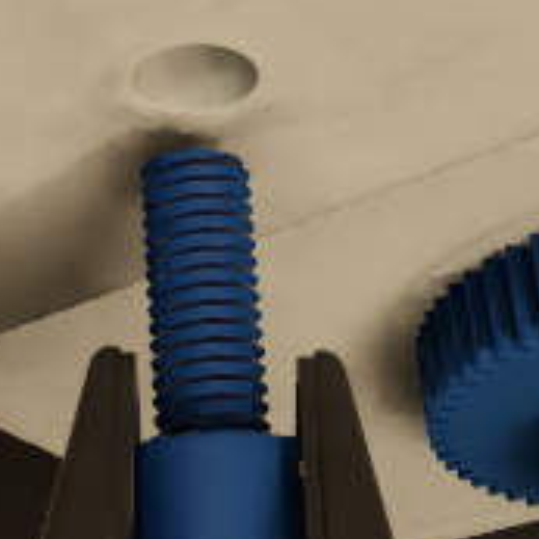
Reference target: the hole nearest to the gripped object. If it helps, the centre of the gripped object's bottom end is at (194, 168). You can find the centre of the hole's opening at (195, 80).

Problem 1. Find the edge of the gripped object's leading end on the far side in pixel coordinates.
(195, 187)
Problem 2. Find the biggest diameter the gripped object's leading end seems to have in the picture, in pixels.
110 px
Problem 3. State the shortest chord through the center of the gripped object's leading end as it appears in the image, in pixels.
38 px
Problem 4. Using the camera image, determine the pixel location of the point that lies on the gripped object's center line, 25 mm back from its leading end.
(218, 519)
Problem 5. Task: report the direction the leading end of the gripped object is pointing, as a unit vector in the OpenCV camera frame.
[-0.02, -0.88, 0.48]
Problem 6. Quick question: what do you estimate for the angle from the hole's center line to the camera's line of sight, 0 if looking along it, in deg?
57 degrees
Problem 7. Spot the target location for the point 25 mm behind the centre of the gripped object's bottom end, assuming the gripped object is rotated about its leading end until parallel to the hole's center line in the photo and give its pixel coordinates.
(212, 502)
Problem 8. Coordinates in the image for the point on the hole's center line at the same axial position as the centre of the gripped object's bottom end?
(197, 118)
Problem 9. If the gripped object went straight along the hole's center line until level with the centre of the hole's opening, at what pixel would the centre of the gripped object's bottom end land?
(192, 132)
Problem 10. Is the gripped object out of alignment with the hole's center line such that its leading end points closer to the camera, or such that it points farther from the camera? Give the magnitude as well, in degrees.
Closer, 9 degrees
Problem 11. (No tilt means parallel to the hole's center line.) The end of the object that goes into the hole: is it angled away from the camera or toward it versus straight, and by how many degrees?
Toward the camera, 9°
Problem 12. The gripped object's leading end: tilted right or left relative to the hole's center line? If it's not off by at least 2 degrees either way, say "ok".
ok
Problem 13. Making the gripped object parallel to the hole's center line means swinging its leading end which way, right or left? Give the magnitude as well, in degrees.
Right, 1 degree
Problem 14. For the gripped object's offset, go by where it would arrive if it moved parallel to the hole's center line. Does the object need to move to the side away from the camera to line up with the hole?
No
